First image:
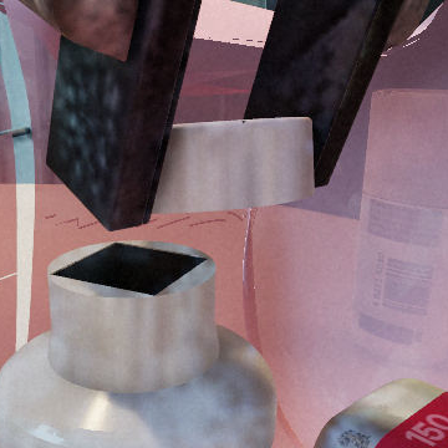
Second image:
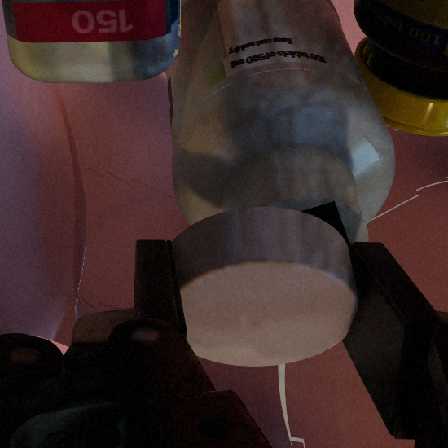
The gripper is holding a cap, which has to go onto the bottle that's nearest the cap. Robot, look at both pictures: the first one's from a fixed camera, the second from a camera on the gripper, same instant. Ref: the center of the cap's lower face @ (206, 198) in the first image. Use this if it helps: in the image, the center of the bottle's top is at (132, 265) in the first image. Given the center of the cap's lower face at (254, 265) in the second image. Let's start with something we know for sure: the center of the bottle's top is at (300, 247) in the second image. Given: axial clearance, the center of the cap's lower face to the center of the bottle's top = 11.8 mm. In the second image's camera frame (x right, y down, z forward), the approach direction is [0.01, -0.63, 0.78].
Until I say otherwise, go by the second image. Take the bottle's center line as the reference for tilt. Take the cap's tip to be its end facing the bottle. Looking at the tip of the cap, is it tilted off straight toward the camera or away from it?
Toward
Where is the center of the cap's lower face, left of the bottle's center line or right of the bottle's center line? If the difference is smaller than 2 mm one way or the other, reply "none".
left
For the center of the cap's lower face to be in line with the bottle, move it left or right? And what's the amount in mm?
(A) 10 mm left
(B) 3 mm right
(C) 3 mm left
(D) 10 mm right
D
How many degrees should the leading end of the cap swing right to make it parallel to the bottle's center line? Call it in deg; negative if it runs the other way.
-4
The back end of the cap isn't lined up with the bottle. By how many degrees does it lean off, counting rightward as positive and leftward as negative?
-4°
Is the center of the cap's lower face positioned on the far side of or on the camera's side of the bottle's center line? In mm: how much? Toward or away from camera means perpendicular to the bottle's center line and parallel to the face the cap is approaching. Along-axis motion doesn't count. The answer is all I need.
9 mm to the camera's side
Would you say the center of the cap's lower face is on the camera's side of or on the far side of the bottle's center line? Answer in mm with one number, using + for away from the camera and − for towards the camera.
-9
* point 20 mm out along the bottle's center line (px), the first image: (130, 155)
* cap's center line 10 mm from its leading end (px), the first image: (202, 142)
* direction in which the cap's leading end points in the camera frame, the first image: [0.07, 0.98, 0.18]
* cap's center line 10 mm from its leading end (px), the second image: (258, 306)
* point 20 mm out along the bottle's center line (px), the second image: (316, 315)
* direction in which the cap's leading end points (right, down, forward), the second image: [0.04, -0.74, 0.67]
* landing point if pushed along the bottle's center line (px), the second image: (247, 227)
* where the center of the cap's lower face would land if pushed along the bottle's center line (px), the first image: (205, 259)
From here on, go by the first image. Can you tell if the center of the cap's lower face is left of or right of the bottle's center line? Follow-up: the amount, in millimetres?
13 mm right
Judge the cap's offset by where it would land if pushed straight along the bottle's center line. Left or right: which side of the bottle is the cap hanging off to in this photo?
right
